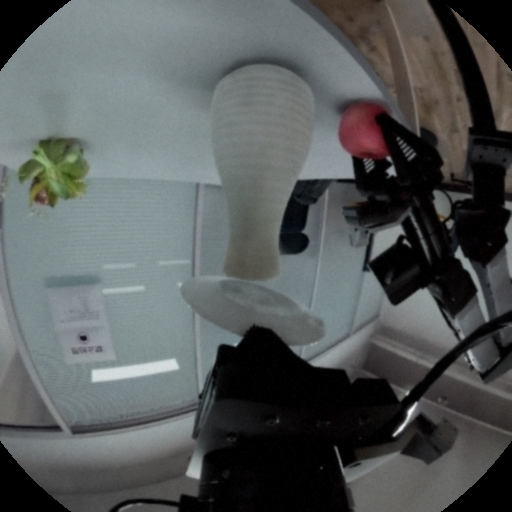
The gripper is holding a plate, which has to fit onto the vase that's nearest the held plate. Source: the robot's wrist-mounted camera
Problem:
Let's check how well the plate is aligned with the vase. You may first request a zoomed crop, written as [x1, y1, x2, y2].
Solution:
[200, 220, 330, 350]
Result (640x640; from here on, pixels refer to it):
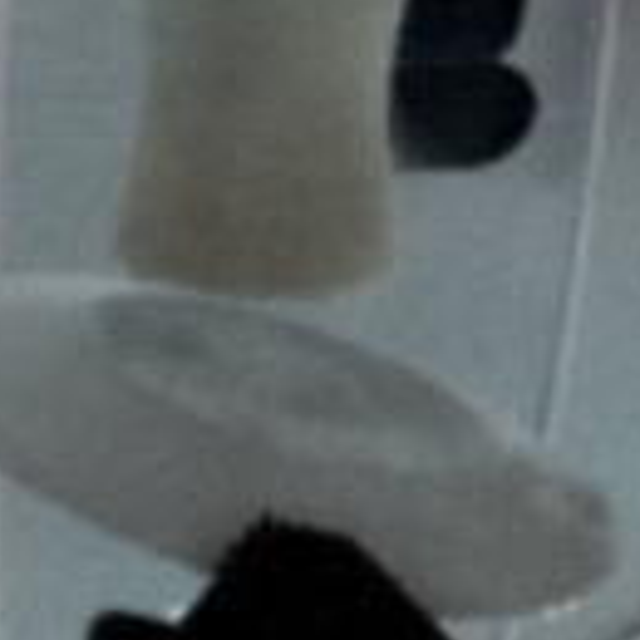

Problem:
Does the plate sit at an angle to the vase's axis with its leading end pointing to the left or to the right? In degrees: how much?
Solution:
right, 13 degrees

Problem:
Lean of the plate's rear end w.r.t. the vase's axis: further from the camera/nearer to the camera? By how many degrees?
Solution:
nearer, 5 degrees

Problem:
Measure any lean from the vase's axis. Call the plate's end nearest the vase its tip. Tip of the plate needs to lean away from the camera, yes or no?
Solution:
No

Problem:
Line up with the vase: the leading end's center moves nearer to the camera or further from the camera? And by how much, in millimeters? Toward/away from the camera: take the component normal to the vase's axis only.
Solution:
Unclear from this view: somewhere between 5 mm nearer and 10 mm further. I'd look again from closer, or from another side.
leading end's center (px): [288, 371]
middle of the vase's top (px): [253, 254]
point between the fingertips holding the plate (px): [302, 546]
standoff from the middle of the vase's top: 25 mm
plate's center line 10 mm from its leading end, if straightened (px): [285, 414]
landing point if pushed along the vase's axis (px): [297, 258]
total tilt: 14 degrees
